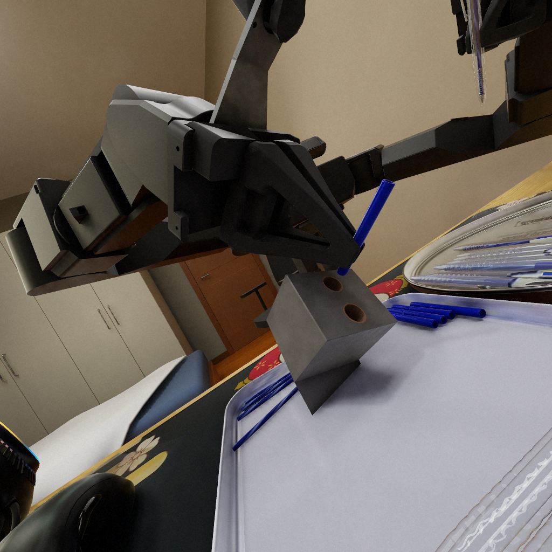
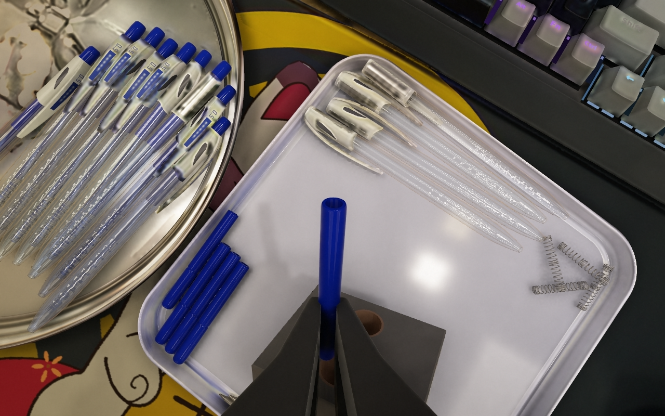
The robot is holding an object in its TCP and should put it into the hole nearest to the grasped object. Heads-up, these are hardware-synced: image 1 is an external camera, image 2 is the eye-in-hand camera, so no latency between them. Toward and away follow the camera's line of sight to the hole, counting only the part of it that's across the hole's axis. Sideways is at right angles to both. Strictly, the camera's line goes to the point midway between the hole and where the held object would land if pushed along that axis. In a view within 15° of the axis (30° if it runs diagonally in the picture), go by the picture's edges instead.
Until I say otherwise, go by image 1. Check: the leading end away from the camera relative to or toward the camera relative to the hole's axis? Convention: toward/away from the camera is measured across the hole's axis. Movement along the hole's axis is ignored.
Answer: away
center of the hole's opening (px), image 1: (332, 283)
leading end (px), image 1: (340, 273)
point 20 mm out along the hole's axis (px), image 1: (348, 258)
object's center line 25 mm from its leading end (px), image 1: (359, 238)
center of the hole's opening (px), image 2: (339, 369)
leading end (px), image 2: (326, 354)
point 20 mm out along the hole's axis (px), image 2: (342, 324)
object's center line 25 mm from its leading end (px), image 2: (329, 298)
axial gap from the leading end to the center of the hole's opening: 6.6 mm
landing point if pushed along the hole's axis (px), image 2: (325, 368)
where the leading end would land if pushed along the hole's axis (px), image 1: (335, 281)
